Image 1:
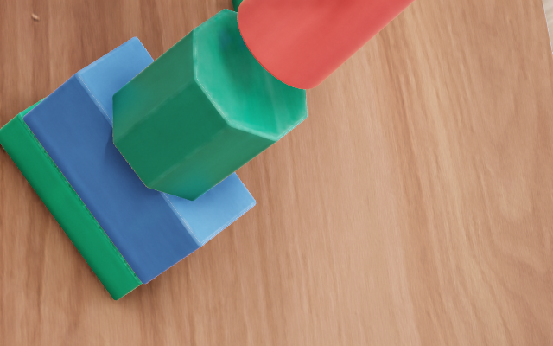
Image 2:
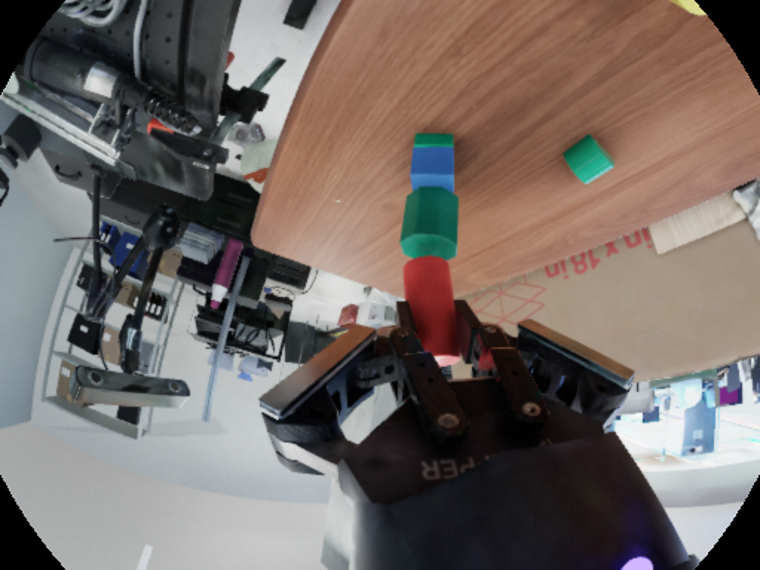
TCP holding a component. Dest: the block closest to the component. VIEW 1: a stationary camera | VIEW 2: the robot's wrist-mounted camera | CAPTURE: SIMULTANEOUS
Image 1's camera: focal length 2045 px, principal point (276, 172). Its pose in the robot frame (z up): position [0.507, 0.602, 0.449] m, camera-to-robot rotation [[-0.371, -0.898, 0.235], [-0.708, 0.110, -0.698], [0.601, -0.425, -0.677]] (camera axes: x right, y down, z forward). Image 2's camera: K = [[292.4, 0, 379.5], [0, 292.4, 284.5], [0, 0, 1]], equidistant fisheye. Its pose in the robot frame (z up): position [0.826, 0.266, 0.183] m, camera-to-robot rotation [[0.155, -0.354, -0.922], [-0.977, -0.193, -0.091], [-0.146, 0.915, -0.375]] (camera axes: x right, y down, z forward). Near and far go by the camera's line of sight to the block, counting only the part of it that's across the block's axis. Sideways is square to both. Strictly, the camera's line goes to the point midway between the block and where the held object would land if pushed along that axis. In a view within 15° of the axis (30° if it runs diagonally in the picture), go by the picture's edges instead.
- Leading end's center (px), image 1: (279, 43)
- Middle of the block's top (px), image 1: (252, 72)
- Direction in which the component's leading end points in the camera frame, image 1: [-0.64, 0.55, 0.54]
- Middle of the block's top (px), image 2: (428, 250)
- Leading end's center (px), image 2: (426, 268)
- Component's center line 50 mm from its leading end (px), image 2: (432, 344)
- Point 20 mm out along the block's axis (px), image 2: (426, 277)
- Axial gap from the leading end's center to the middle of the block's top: 14 mm
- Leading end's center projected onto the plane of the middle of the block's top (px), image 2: (428, 248)
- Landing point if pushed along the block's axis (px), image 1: (247, 68)
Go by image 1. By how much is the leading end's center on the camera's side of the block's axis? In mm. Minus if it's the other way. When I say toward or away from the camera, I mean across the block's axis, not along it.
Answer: 0
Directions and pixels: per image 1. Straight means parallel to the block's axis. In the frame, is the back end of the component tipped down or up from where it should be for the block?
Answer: up
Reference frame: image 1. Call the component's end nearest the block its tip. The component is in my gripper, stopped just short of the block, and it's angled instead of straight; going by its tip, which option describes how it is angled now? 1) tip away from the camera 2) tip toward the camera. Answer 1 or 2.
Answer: 2
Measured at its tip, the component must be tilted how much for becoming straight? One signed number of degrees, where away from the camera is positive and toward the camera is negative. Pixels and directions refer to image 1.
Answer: +10°
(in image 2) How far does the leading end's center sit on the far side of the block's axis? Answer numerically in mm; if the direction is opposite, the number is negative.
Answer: -1
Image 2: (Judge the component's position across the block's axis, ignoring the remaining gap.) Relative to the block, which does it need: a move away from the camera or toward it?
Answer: away
